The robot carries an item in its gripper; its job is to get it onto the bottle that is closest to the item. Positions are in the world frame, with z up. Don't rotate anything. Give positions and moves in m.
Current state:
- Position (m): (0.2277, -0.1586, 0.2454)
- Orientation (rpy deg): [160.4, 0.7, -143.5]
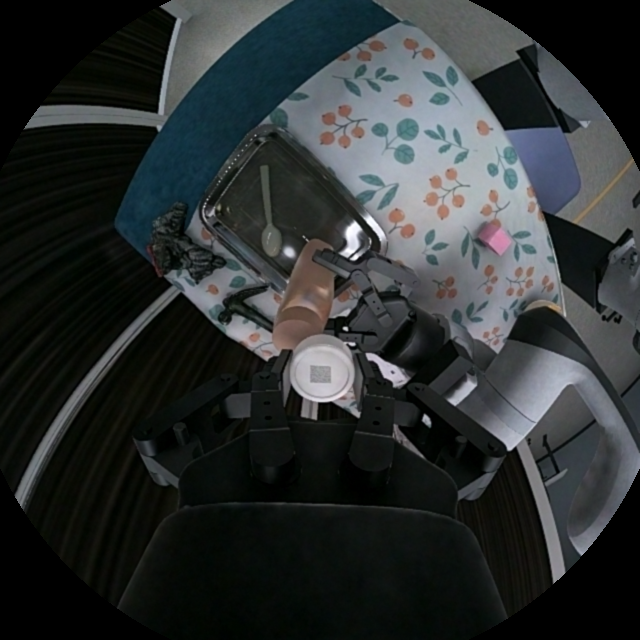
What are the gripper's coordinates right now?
(0.2277, -0.1586, 0.2454)
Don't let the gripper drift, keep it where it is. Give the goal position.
(0.2277, -0.1586, 0.2454)
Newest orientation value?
[160.4, 0.7, -143.5]
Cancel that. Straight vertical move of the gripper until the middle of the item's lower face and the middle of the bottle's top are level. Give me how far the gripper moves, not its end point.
(0.0000, 0.0000, -0.0170)
